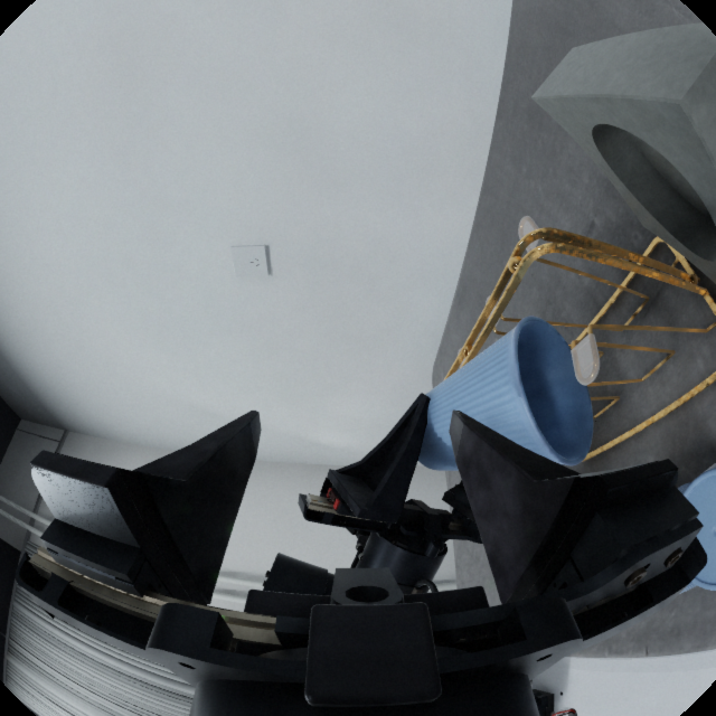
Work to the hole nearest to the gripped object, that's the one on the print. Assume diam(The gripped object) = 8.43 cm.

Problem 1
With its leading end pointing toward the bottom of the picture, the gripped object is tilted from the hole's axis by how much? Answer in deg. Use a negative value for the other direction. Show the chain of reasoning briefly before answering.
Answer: Leading end at [561, 386]
50 mm back along its center line: [493, 413]
If it were straight, that would be at [495, 433]
The difference has a component of 17.0 px toward the top of the picture
At about 1.59 px/mm, that's 17.0 / 1.59 = 10.7 mm
Its back end leans asin(10.7 / 50) = 12° that way, so its leading end points toward the bottom of the picture
Final answer: 12
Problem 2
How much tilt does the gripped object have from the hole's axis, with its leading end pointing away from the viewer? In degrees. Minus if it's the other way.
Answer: -11
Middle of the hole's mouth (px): [656, 192]
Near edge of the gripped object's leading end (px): [531, 416]
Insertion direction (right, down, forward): [0.50, -0.60, -0.62]
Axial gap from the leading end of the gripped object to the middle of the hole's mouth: 109.8 mm
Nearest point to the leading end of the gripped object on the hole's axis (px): [521, 330]
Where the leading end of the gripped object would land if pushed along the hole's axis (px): [709, 248]
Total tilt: 16°
